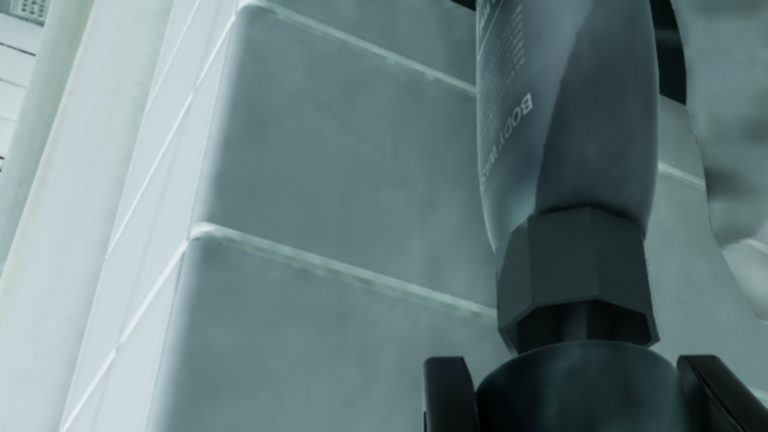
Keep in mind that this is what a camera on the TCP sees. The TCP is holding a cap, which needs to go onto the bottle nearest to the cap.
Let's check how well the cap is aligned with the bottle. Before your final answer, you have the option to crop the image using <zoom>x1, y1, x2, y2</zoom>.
<zoom>410, 92, 750, 432</zoom>
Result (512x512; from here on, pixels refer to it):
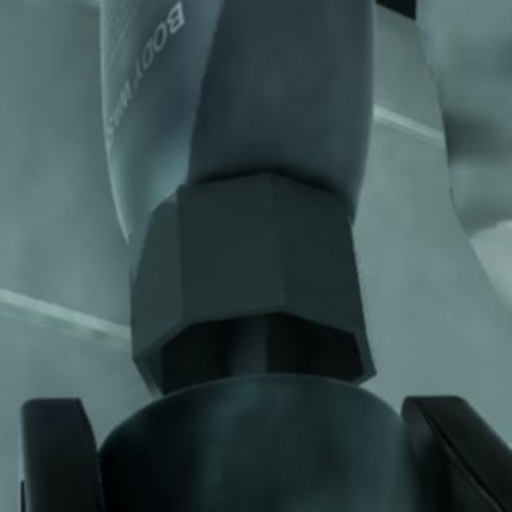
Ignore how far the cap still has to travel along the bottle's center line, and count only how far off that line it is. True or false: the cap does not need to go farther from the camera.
False
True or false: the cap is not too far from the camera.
True
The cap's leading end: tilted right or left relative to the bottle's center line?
Left
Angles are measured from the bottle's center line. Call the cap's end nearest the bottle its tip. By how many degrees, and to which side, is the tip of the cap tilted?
3.3° to the left
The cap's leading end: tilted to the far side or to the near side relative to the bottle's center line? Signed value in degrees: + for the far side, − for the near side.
0.1
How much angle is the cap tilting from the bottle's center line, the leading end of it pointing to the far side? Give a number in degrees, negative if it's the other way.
0.1
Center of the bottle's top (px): (256, 367)
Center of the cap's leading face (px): (247, 441)
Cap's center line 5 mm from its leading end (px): (253, 481)
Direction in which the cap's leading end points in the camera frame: [-0.01, -0.81, 0.59]
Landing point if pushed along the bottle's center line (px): (237, 330)
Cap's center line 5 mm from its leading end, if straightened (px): (250, 481)
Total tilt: 3.3 deg
